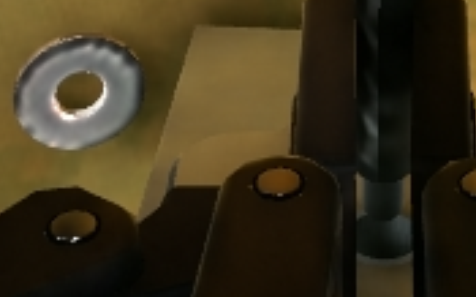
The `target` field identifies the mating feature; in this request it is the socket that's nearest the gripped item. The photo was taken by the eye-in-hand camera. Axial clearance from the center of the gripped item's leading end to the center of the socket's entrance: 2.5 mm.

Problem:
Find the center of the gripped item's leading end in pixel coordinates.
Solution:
(382, 202)
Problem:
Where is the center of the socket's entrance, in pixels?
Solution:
(383, 235)
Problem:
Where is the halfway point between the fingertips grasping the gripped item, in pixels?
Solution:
(386, 62)
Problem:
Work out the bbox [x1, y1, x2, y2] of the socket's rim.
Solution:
[345, 212, 420, 259]
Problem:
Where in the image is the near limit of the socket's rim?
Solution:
(382, 259)
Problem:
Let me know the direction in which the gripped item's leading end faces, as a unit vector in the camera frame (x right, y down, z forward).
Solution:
[-0.02, 0.72, 0.70]
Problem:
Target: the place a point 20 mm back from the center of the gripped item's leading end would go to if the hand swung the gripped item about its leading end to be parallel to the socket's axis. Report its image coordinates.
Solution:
(386, 83)
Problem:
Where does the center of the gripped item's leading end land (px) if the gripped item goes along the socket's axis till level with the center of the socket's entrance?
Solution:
(382, 217)
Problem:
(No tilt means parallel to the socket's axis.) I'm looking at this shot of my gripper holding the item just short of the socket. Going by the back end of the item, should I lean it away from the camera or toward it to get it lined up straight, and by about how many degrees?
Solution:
Away from the camera, 22.2°
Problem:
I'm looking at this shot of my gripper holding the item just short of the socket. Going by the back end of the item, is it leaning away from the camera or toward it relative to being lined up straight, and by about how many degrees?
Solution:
Toward the camera, 22.2°
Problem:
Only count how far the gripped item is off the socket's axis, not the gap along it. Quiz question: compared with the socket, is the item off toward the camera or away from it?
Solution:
Away from it
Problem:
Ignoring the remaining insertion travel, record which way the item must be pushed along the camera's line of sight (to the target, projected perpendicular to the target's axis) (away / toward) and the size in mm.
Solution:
Toward, 4 mm
